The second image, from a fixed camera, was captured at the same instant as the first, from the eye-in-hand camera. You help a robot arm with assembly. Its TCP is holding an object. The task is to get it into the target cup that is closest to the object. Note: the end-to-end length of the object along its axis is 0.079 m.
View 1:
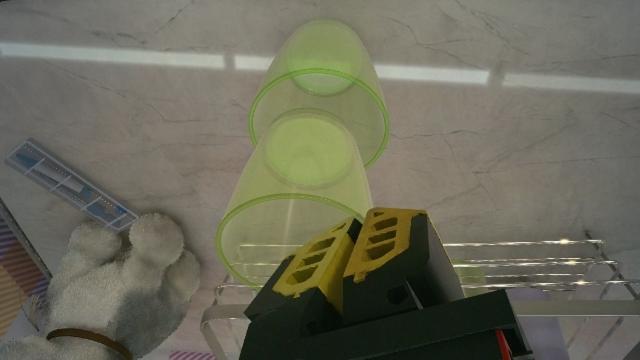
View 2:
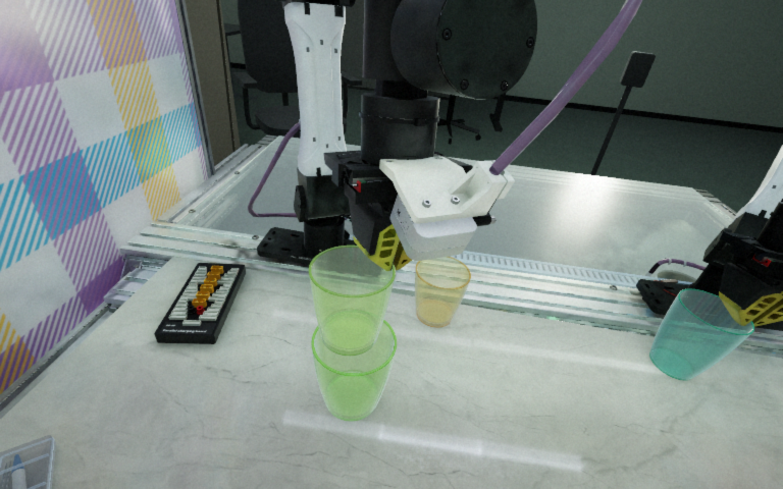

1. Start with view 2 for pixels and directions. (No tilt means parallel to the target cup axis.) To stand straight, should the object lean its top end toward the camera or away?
toward

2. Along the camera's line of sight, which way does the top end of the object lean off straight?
Away from the camera

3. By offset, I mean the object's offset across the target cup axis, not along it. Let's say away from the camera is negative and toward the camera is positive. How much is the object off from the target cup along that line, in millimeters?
+2.2 mm

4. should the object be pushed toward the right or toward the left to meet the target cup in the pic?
toward the right

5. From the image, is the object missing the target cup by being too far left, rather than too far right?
Yes

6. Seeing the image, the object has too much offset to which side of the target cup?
The left
